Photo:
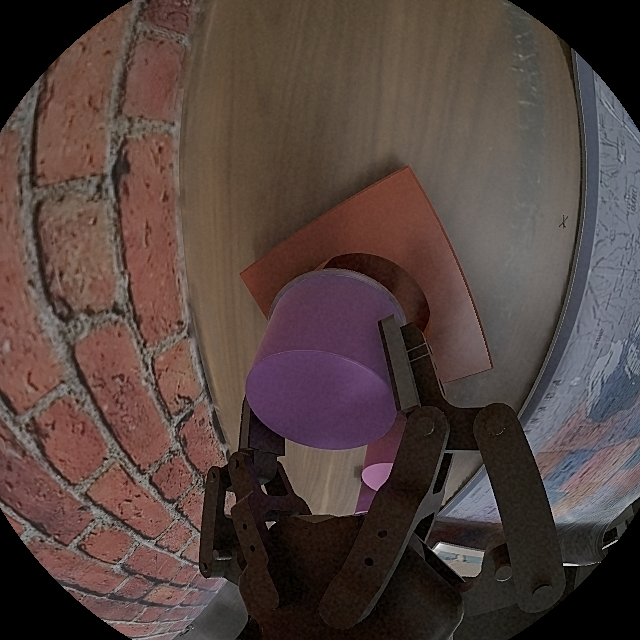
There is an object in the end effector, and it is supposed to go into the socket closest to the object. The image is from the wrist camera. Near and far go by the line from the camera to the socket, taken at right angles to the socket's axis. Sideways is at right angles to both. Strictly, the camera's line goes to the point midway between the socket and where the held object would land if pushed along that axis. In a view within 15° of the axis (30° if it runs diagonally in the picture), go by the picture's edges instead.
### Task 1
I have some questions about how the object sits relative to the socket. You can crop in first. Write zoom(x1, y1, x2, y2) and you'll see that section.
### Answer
zoom(180, 210, 490, 520)
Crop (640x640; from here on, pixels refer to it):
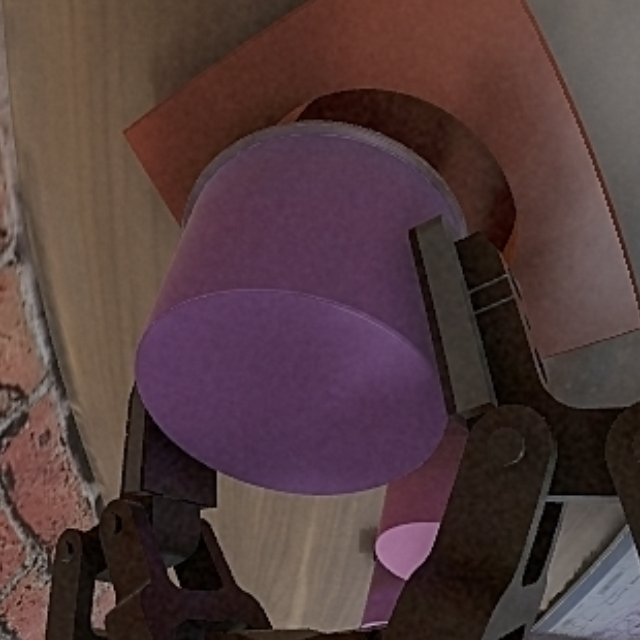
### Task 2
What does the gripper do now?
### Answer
Swing the object's tail end 12.5° left, pivoting on its leading end. Move the object 7.7 mm right and 7.1 mm to the near side. Then guide it straight in.
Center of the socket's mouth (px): (373, 230)
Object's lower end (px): (323, 257)
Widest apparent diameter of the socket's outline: 281 px
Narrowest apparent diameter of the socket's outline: 247 px
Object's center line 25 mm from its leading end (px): (308, 320)
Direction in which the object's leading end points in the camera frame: [0.18, -0.52, 0.84]
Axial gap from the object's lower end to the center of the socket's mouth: 13.3 mm
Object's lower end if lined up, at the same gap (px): (360, 253)
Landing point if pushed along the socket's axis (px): (338, 234)
